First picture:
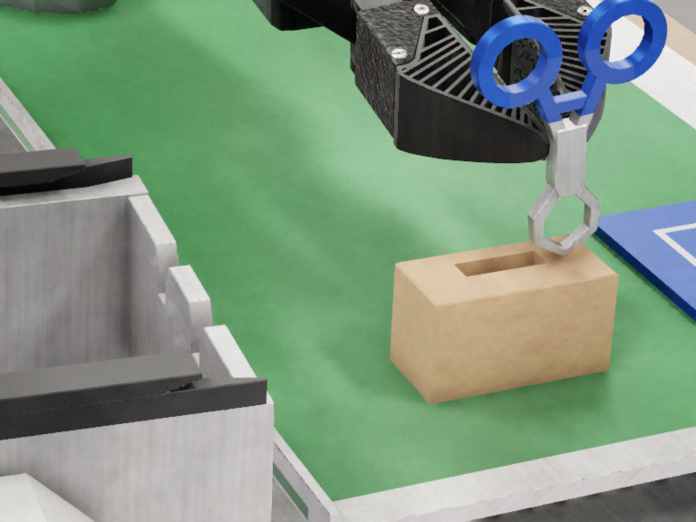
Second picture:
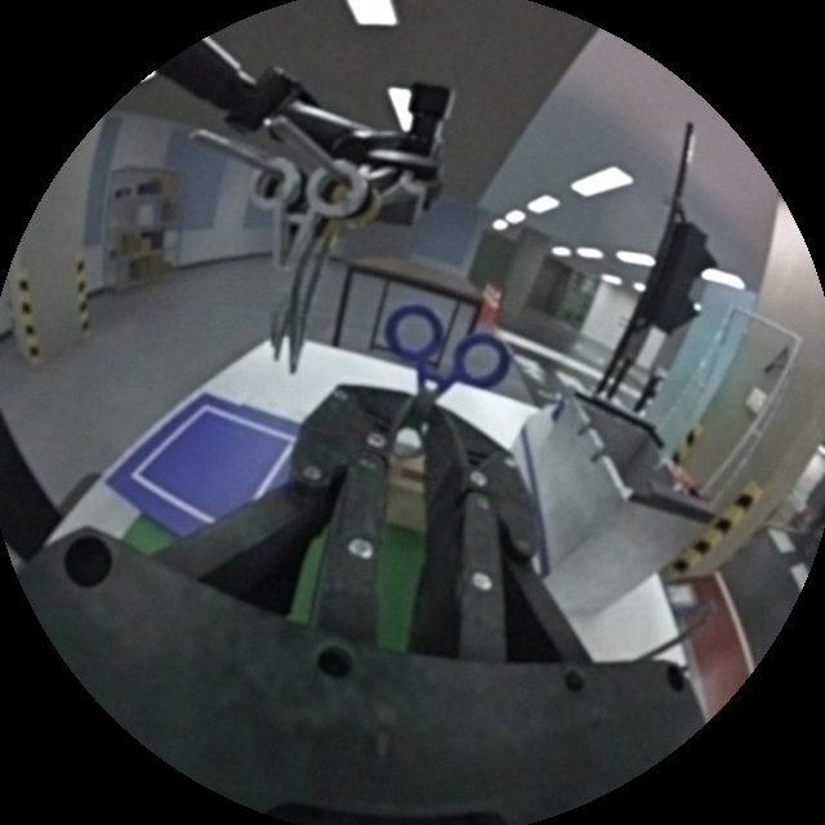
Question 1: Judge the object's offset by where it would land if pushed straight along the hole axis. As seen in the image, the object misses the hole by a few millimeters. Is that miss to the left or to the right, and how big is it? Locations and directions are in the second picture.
To the left, 18.1 mm

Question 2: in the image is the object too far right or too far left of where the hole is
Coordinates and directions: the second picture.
too far left

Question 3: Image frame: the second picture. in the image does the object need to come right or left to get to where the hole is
right

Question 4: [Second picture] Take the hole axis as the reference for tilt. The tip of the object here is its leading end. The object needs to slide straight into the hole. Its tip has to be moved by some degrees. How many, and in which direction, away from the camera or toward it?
4.5 degrees, away from the camera.

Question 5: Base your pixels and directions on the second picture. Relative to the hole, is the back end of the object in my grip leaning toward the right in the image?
Yes

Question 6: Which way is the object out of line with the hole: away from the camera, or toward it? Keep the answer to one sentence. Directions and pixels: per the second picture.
It is out of line away from the camera.
